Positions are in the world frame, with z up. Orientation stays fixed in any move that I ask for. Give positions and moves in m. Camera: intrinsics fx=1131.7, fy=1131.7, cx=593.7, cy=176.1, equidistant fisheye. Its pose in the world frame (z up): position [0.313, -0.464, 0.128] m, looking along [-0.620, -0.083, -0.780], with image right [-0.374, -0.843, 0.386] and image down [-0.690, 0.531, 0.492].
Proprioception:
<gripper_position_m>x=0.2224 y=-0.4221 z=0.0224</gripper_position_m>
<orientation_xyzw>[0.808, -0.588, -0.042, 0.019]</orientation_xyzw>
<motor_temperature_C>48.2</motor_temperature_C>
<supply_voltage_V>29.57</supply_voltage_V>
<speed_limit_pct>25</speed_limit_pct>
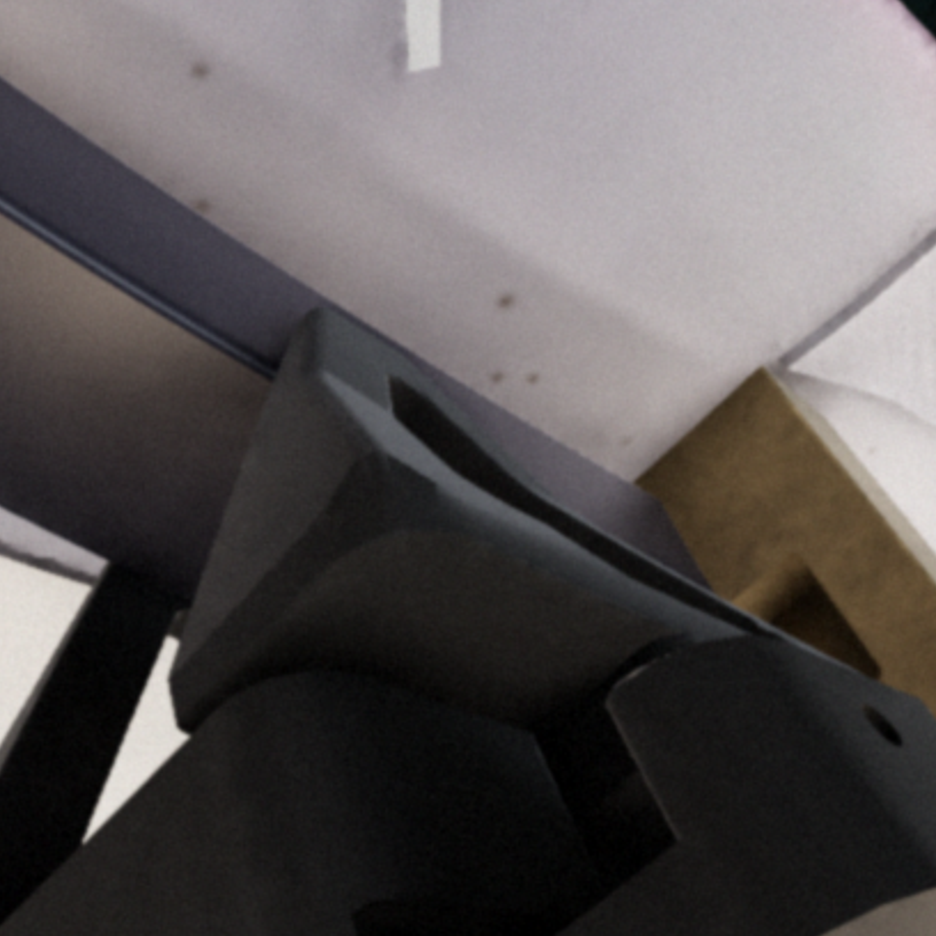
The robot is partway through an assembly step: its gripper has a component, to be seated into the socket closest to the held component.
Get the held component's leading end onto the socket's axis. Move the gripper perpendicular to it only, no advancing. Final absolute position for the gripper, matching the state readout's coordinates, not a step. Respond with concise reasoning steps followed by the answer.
Now at x=0.2224 y=-0.4221 z=0.0224
Move by x=0.0026 y=-0.0094 z=0.0167
x: 0.2224 + 0.0026 = 0.2250
y: -0.4221 - 0.0094 = -0.4315
z: 0.0224 + 0.0167 = 0.0391
Answer: x=0.2250 y=-0.4315 z=0.0391
